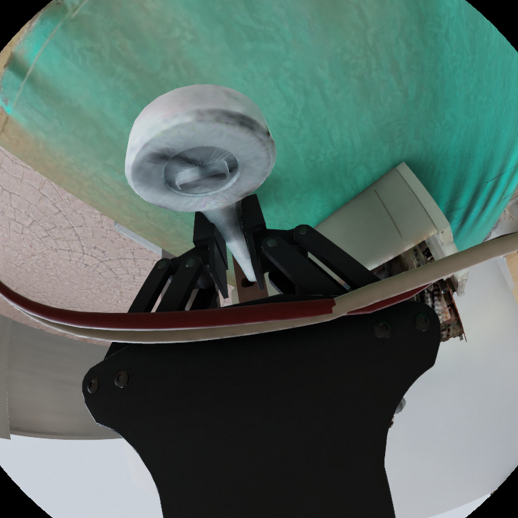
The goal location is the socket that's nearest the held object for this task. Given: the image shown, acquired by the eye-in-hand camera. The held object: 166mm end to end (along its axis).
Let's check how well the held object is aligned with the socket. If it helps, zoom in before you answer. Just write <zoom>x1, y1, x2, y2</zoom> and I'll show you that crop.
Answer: <zoom>190, 230, 290, 330</zoom>
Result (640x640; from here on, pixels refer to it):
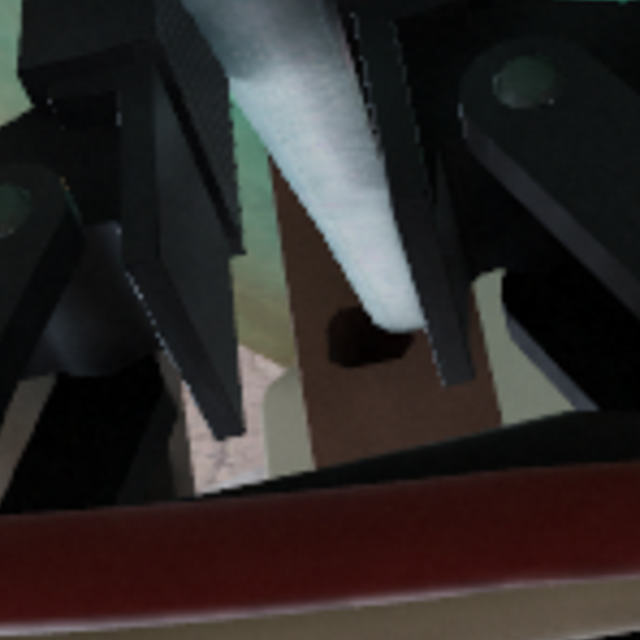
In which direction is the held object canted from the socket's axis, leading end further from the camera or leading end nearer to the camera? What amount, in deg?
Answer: 14° further
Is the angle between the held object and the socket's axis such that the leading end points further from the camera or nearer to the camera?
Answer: further
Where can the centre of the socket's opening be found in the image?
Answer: [368, 333]
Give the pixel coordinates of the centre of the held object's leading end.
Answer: [411, 304]
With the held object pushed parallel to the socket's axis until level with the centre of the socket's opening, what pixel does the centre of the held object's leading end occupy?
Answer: [414, 316]
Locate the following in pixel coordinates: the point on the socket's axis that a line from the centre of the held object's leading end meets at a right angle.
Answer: [364, 322]
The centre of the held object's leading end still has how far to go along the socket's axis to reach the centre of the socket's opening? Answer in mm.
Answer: 4 mm
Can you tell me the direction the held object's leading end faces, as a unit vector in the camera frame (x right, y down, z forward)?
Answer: [0.07, 0.27, 0.96]
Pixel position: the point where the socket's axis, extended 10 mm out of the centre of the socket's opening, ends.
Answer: [356, 301]
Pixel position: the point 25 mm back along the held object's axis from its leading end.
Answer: [392, 263]
